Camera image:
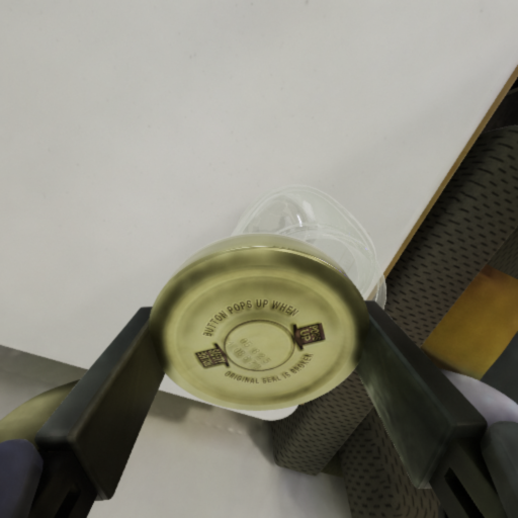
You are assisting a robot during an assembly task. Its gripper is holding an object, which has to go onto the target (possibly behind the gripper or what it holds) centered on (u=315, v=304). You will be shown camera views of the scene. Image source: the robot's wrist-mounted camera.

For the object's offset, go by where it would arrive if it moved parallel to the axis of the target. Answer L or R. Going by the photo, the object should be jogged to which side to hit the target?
R
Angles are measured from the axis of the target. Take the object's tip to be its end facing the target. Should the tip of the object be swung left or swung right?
It should be swung left.
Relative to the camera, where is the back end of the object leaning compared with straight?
Away from the camera
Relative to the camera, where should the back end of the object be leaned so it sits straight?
Toward the camera
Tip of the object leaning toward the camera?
Yes
